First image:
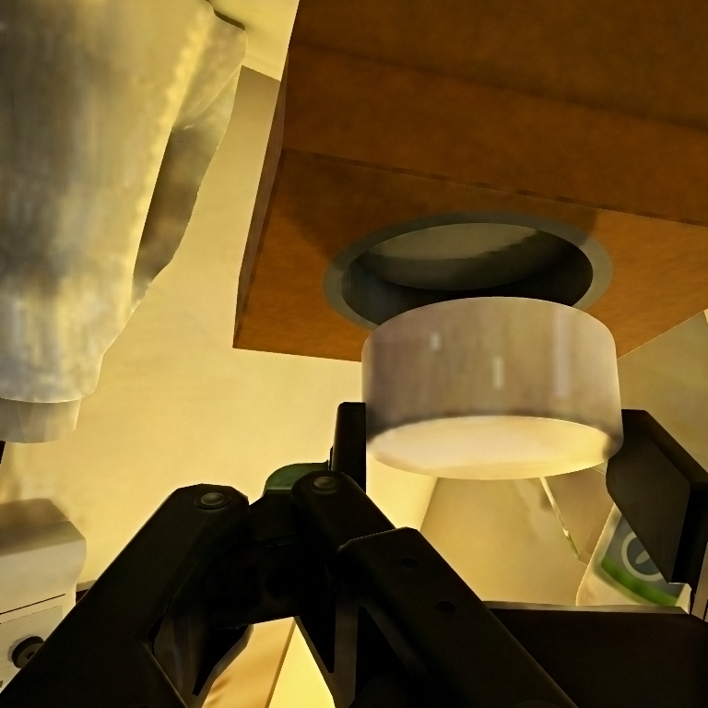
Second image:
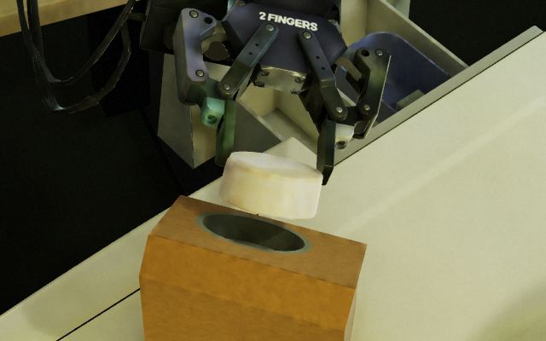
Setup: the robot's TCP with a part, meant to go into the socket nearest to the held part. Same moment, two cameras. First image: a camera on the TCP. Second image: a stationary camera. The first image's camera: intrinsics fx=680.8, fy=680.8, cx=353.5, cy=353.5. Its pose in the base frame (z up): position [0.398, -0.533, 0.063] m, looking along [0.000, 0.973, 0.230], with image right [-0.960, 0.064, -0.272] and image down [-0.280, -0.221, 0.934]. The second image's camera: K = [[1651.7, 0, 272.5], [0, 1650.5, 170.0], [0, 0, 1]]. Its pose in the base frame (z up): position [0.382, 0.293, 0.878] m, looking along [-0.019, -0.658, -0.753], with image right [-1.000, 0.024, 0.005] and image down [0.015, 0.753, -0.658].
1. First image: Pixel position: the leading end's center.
(483, 350)

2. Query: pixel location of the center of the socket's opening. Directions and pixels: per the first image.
(463, 289)

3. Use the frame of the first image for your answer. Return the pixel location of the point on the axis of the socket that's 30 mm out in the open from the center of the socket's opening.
(468, 397)

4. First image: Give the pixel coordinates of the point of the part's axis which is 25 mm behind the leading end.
(488, 446)

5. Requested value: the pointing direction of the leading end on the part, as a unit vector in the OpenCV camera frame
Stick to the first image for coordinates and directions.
[0.04, -0.92, 0.39]

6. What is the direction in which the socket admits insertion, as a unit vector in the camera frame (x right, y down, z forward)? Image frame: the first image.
[0.02, -0.93, 0.36]

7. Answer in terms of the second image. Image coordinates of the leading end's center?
(266, 205)

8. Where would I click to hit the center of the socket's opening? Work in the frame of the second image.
(253, 232)

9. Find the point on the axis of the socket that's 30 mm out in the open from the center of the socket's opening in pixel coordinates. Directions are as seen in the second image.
(264, 186)

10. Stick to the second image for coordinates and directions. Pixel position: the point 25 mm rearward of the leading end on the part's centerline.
(275, 166)

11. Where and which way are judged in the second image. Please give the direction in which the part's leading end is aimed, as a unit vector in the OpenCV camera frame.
[-0.21, 0.96, 0.20]

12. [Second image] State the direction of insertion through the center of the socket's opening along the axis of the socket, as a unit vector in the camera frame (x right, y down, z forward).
[-0.23, 0.95, 0.22]

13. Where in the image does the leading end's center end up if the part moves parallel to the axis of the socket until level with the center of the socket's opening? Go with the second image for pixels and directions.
(259, 232)

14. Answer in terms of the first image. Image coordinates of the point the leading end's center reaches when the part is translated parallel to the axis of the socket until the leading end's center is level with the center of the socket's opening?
(480, 286)

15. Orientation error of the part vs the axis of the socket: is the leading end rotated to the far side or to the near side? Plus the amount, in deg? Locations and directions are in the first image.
far side, 2°

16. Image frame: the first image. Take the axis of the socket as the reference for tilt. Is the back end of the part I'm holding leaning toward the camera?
Yes.

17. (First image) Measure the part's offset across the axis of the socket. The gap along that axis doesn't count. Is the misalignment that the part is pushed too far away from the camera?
No

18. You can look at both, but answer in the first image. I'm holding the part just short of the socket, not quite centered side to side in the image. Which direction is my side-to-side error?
Rightward.

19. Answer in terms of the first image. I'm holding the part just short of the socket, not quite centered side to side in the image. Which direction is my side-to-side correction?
Leftward.

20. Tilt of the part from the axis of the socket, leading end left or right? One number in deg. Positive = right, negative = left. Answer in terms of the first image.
1

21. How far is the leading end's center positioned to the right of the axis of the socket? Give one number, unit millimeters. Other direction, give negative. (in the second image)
4

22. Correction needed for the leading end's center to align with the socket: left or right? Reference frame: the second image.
left
